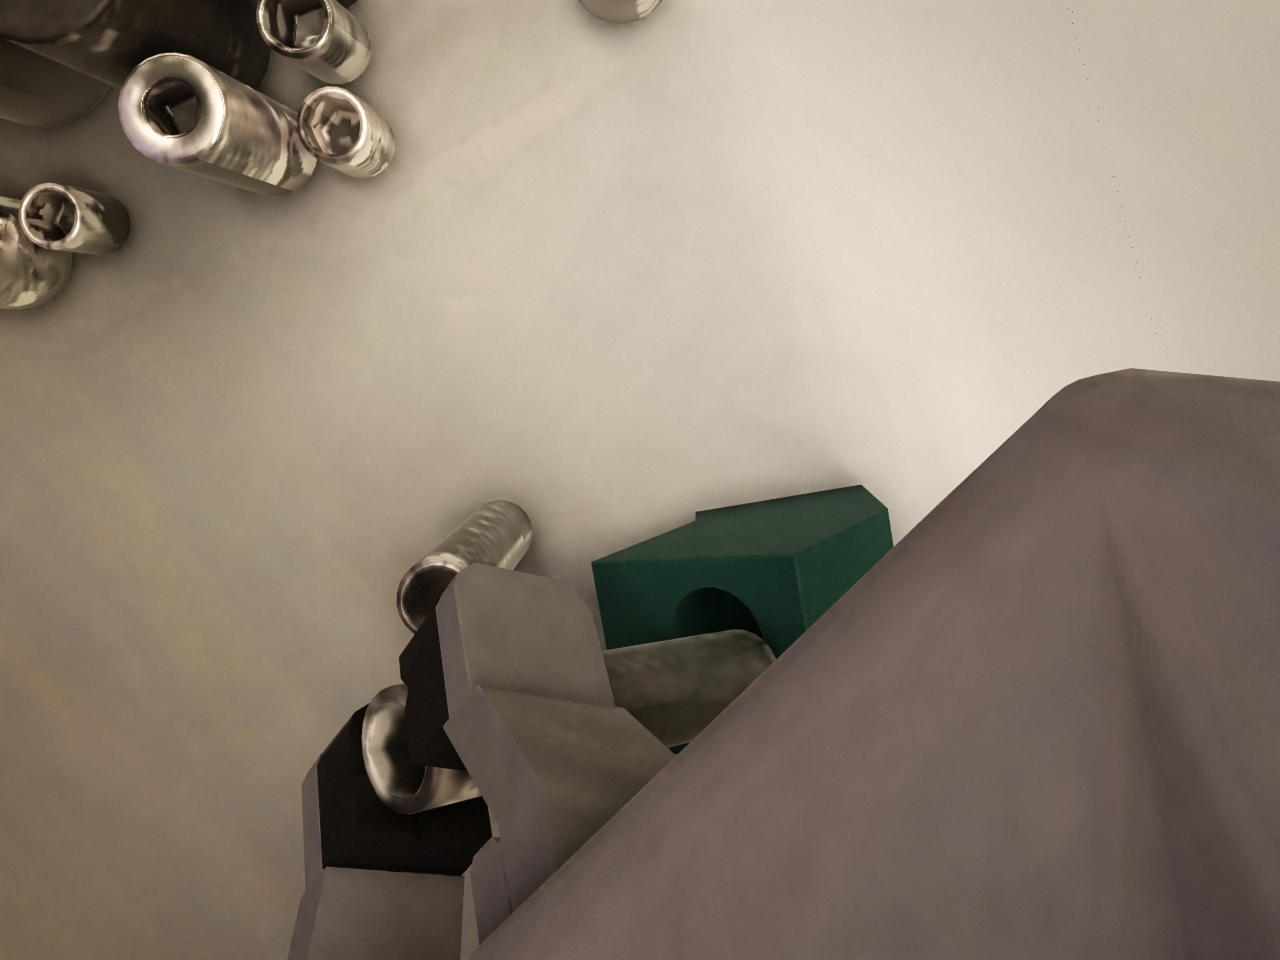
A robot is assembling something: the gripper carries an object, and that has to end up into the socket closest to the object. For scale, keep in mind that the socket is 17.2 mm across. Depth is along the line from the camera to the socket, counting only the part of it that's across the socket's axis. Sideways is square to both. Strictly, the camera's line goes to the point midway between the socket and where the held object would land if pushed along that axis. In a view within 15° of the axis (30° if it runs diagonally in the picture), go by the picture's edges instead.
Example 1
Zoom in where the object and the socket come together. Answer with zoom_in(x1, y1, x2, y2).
zoom_in(550, 460, 910, 820)
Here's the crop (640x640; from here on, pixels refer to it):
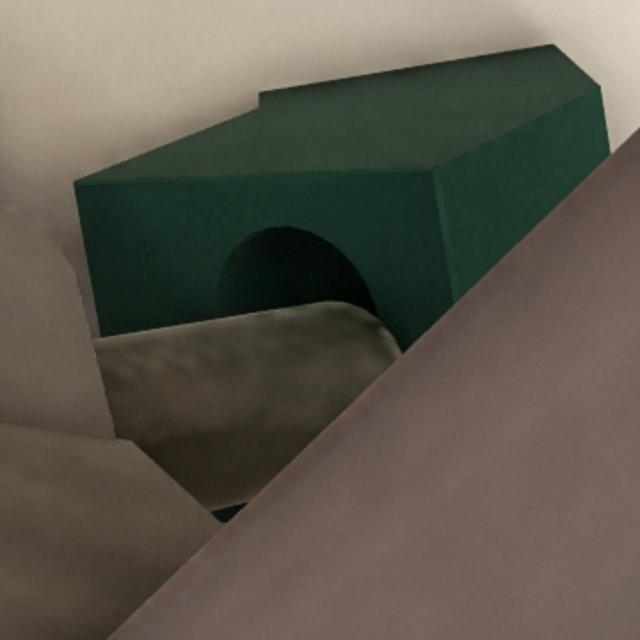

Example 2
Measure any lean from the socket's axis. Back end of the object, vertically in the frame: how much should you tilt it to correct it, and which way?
12°, down

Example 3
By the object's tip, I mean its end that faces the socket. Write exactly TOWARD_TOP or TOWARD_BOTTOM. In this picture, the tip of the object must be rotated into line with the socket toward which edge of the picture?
TOWARD_TOP

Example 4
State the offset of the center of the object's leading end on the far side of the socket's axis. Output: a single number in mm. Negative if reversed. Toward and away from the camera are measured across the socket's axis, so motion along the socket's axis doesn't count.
-3.4

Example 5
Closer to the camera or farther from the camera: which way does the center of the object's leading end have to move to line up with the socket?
farther

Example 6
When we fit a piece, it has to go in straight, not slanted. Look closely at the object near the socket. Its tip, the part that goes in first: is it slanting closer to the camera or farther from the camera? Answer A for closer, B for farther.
A

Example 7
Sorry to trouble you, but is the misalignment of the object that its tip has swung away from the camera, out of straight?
No
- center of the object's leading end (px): (347, 385)
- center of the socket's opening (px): (296, 321)
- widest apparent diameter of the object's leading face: 175 px
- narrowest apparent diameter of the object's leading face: 130 px
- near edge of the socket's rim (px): (365, 280)
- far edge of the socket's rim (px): (230, 361)
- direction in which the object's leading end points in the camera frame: [0.69, -0.02, 0.72]
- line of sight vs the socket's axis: 37°
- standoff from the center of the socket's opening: 2.8 mm
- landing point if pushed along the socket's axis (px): (363, 375)
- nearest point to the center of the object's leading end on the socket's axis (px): (279, 331)
